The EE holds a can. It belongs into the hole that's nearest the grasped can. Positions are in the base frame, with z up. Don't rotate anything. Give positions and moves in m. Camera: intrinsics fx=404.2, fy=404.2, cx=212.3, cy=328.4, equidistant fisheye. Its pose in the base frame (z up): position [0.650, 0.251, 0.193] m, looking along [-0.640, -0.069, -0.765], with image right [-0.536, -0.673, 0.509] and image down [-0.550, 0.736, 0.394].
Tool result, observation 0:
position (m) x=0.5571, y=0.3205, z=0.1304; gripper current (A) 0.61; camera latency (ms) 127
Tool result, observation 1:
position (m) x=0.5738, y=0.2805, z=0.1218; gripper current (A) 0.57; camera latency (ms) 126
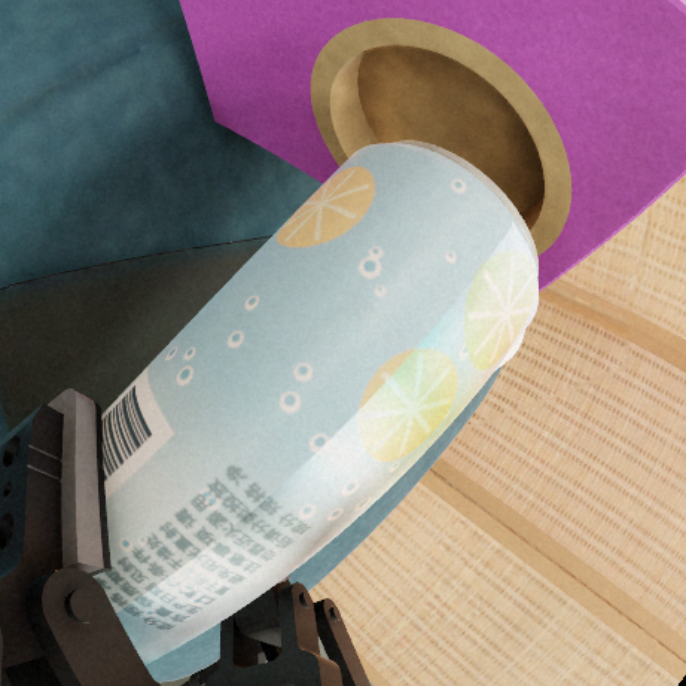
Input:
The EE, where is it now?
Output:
x=0.5738, y=0.2805, z=0.1218
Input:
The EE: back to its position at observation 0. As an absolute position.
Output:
x=0.5571, y=0.3205, z=0.1304
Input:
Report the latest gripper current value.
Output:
0.57 A
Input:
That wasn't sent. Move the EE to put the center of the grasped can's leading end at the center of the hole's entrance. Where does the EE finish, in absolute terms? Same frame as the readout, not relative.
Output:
x=0.5831, y=0.2689, z=0.1109
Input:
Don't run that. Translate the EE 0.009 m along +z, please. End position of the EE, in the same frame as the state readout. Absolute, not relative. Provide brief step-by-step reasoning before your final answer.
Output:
Now at x=0.5738, y=0.2805, z=0.1218
Move by x=0.0000, y=0.0000, z=0.0090
x: 0.5738 + 0.0000 = 0.5738
y: 0.2805 + 0.0000 = 0.2805
z: 0.1218 + 0.0090 = 0.1308
Answer: x=0.5738, y=0.2805, z=0.1308
